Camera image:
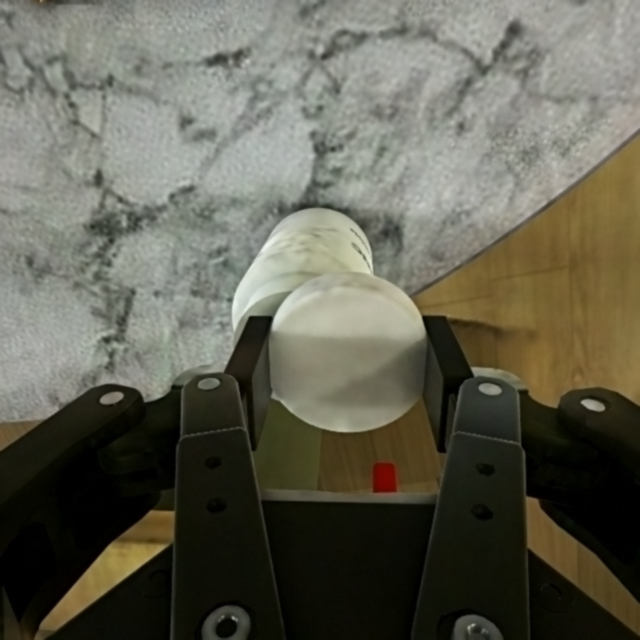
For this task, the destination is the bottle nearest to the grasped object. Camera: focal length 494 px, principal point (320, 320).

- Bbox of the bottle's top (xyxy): [233, 291, 360, 404]
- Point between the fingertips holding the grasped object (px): (347, 343)
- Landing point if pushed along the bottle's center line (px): (347, 337)
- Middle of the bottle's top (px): (296, 350)

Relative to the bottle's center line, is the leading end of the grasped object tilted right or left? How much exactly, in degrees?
0°
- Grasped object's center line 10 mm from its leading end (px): (347, 361)
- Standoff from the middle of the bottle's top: 5 mm
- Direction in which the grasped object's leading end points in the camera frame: [0.06, -0.42, 0.91]

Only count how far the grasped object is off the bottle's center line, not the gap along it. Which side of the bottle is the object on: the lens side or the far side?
the lens side

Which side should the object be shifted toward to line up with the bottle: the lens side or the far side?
the far side
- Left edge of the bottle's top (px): (232, 341)
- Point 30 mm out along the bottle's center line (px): (283, 405)
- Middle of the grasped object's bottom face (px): (347, 344)

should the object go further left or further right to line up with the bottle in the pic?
further left

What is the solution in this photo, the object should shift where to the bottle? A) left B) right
A
